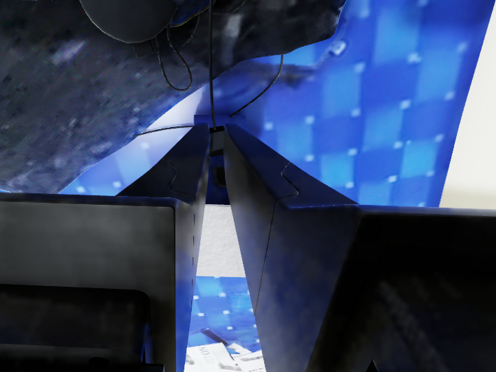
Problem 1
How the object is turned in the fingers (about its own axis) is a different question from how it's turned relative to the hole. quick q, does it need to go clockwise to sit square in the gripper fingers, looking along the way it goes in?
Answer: yes
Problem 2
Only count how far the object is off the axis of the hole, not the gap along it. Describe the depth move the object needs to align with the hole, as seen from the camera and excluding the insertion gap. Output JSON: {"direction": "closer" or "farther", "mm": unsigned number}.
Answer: {"direction": "closer", "mm": 5}
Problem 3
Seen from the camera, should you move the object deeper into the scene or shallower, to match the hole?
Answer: Shallower
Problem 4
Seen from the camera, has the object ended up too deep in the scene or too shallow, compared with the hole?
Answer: Too deep
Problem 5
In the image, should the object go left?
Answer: No
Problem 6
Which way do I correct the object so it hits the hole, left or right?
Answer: right
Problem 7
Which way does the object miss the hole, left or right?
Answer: left
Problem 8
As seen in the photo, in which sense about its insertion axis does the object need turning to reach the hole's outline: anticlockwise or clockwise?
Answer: clockwise
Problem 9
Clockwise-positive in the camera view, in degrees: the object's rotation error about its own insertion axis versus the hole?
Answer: -21°
